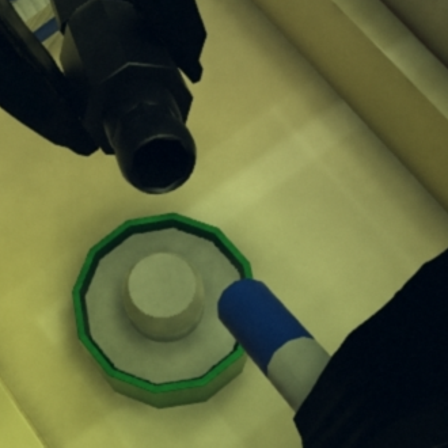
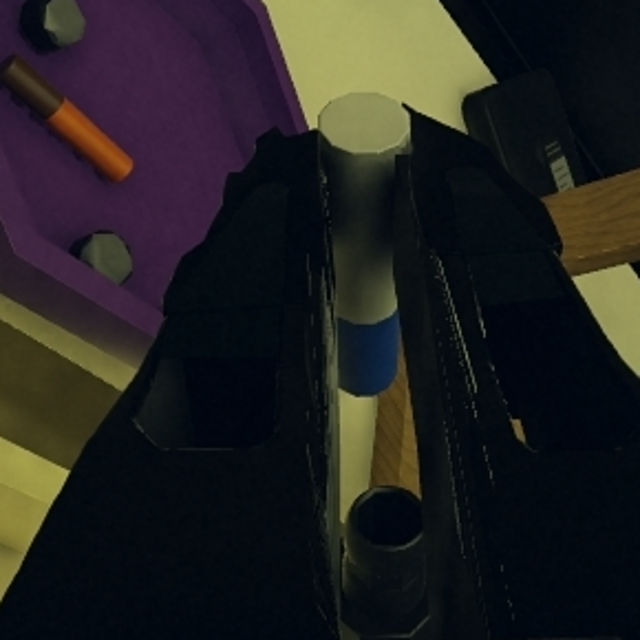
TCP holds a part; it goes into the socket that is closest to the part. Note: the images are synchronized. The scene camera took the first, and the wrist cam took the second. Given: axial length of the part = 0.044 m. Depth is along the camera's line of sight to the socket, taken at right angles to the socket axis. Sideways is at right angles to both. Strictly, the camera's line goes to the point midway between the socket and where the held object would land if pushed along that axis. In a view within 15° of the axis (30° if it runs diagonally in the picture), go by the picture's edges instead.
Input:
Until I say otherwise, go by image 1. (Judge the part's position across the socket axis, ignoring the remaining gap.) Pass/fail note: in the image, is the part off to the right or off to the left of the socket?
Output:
Off to the right
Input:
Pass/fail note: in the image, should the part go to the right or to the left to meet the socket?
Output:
To the left
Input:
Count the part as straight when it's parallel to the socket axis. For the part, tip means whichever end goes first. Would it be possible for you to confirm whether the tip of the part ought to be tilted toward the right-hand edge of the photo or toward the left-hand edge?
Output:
It ought to be tilted toward the right-hand edge.
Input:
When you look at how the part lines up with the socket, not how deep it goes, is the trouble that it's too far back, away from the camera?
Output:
Yes
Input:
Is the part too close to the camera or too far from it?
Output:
Too far
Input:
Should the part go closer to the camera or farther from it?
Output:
Closer
